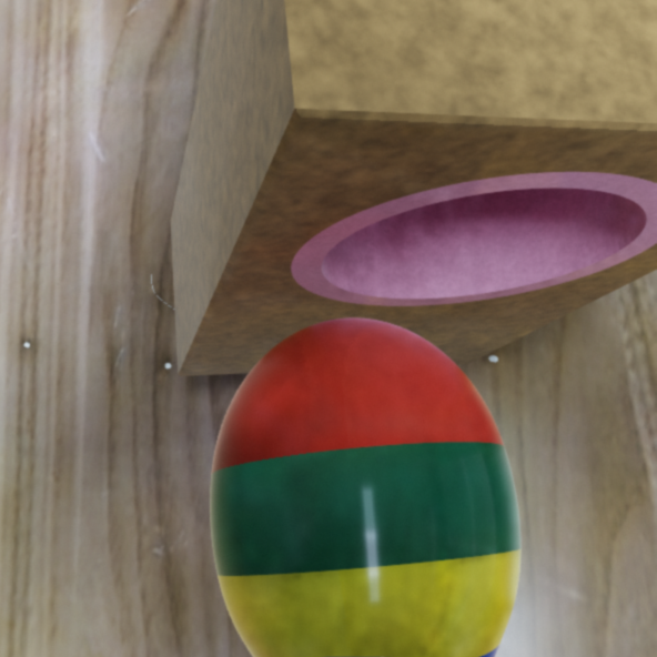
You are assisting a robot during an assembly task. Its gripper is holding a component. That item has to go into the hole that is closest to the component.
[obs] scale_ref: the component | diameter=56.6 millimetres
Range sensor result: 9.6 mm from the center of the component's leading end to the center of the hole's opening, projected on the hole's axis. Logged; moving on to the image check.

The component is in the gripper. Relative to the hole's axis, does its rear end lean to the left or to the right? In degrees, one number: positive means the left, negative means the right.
-1

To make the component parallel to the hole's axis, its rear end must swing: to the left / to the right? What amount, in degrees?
1° left

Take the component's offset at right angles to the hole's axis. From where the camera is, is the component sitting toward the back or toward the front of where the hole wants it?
back

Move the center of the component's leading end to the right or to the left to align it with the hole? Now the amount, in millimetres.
28 mm right

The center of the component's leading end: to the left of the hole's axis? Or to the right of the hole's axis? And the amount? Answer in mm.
28 mm left

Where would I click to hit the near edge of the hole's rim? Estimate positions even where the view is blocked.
x=487, y=193

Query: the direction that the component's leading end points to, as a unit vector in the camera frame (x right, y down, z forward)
[-0.10, -0.96, 0.24]

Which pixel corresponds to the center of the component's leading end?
x=339, y=321

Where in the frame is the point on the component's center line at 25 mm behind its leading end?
x=354, y=448

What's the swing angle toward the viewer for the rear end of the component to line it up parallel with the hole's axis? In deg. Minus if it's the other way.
1

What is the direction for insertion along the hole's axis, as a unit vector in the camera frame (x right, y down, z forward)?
[-0.09, -0.96, 0.26]

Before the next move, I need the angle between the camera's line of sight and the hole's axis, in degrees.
72

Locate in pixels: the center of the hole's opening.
x=478, y=253

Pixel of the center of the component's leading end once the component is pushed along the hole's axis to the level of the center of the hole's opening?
x=334, y=275
